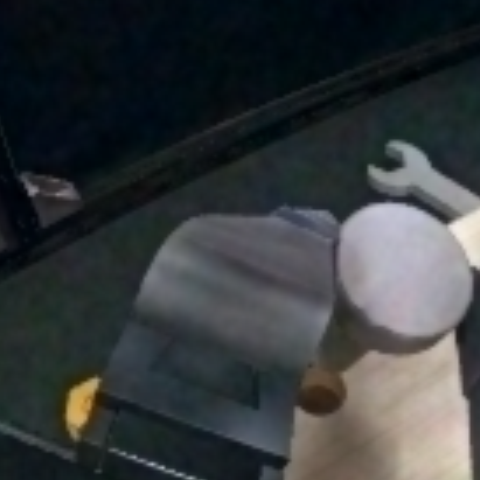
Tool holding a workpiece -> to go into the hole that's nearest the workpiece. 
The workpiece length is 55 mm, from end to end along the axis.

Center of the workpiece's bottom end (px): (331, 350)
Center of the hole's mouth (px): (319, 390)
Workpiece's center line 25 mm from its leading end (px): (361, 318)
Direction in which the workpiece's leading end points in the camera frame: [-0.30, 0.42, 0.85]
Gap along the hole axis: 6.2 mm
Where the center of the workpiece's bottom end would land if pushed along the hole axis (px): (329, 361)
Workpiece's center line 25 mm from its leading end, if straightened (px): (341, 303)
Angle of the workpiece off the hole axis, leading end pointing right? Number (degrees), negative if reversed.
-12.9
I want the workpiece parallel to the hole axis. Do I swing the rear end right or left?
Left
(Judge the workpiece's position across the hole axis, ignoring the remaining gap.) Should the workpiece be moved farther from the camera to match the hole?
No
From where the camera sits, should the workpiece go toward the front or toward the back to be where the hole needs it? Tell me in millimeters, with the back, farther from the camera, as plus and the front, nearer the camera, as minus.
-10.4 mm
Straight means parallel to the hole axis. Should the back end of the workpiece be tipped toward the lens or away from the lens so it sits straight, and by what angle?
Away from the lens, 6.9°
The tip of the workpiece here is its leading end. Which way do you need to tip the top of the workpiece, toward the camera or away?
away
